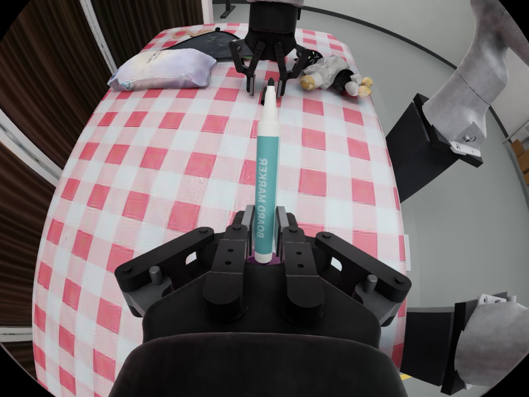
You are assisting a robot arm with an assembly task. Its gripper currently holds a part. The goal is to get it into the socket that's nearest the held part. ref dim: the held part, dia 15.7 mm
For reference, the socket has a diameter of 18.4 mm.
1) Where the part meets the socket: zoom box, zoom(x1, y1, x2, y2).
zoom(190, 190, 310, 310)
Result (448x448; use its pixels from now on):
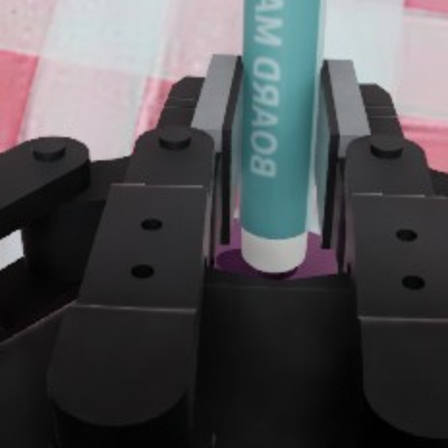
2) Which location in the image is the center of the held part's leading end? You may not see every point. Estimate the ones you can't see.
(273,256)
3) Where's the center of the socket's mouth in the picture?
(256,264)
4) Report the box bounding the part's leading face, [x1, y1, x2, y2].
[241, 238, 305, 275]
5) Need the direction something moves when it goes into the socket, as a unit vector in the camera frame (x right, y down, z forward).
[-0.12, 0.99, 0.09]
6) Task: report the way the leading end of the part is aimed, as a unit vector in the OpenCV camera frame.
[-0.04, 0.94, 0.33]
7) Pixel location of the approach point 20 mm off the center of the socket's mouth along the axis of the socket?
(267,179)
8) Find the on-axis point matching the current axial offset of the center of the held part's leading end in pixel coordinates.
(258,250)
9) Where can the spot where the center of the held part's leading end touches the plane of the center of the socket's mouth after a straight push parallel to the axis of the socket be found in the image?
(271,270)
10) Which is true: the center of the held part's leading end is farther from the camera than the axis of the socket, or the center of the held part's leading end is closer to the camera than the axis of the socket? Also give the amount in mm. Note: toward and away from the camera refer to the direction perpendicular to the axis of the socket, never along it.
closer, 3 mm
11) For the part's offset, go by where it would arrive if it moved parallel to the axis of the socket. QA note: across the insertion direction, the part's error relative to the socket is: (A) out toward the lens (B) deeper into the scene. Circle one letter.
A
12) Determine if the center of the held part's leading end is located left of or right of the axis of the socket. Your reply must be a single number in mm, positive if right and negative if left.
4
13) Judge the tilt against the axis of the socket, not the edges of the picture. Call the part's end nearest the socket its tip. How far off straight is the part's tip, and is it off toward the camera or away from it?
14°, away from the camera
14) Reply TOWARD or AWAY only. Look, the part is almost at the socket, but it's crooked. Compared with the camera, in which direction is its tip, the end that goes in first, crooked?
AWAY
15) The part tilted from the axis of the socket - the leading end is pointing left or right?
right
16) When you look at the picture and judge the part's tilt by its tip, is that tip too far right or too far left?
The tip is too far right.
